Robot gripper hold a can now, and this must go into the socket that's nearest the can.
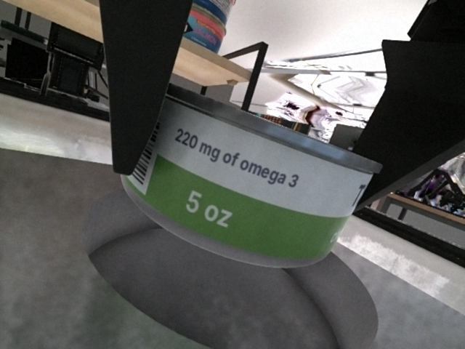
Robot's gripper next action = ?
Tilt the can's top 2.4° left and 5.2° to the far side, pivoting on its bottom. Shift the can 6 mm right and 21 mm to the near side. Then slide it straight in.
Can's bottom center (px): [228, 200]
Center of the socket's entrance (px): [234, 235]
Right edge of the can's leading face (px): [321, 238]
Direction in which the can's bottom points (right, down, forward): [-0.35, 0.90, 0.25]
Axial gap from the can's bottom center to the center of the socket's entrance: 5 mm
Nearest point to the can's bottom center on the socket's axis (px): [238, 222]
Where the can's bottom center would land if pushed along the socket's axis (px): [224, 211]
